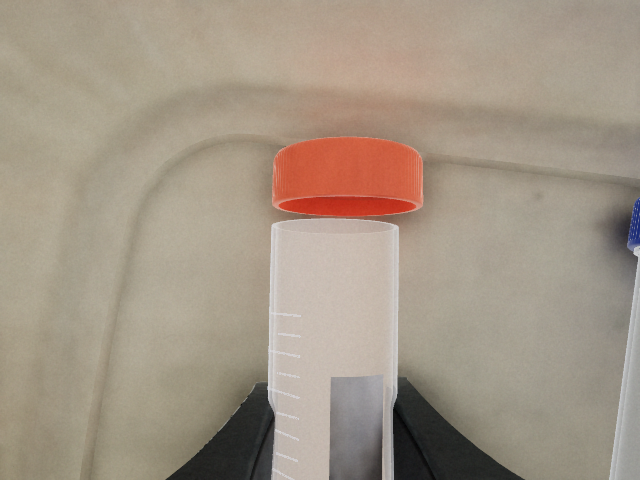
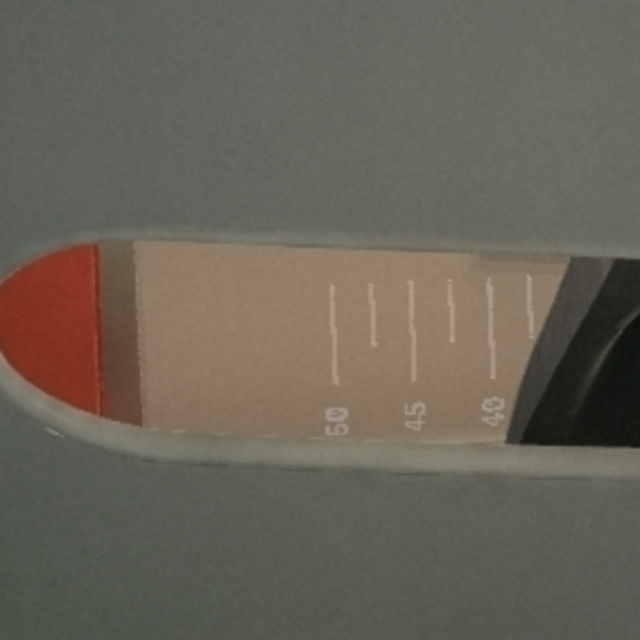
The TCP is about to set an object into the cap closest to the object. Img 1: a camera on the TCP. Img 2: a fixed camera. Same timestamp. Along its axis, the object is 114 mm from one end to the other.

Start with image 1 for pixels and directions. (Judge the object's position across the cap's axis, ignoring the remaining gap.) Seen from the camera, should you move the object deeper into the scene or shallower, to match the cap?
Shallower
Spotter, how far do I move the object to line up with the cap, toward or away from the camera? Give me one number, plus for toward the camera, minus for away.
+1.5 mm
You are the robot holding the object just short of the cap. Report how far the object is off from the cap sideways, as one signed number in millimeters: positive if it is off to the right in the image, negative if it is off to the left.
-2.8 mm
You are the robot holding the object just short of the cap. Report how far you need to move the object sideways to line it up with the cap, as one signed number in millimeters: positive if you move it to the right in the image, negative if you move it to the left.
+2.8 mm
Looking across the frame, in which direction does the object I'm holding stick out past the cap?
To the left.
